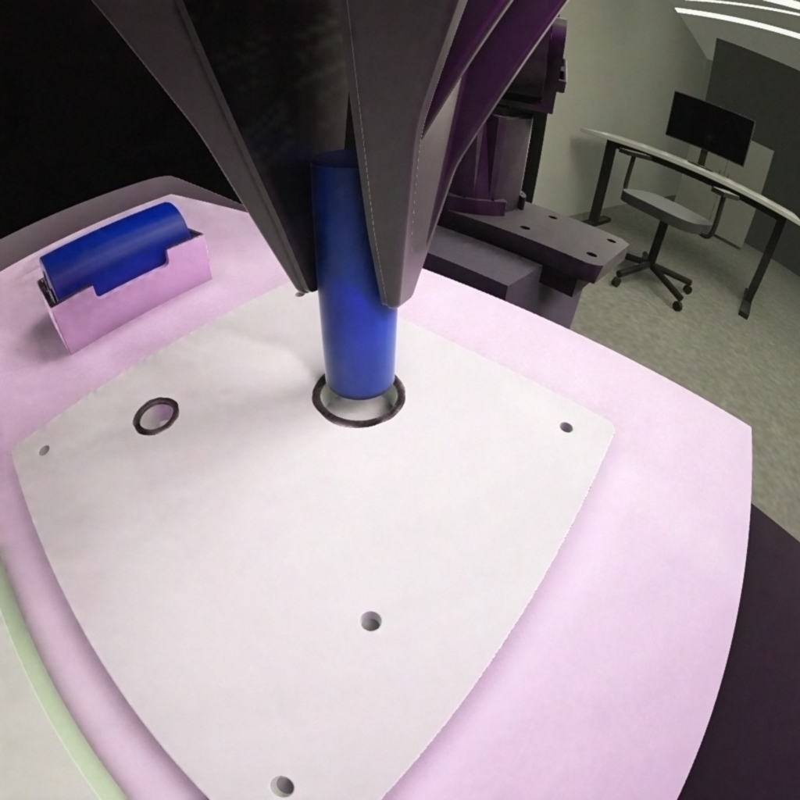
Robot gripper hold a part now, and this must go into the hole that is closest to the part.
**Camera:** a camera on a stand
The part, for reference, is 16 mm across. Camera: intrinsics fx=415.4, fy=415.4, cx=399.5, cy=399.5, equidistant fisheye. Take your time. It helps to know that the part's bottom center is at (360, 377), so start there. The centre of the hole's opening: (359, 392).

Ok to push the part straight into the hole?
Not yet. Move the part 2.1 mm toward the viewer. Then guide it straight in.
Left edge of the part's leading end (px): (325, 378)
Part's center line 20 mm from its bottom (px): (358, 303)
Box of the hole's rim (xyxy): [320, 368, 397, 420]
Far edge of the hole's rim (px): (358, 367)
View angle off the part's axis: 49°
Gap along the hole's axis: 2.7 mm
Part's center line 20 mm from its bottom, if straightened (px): (359, 302)
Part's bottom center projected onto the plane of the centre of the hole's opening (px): (360, 386)
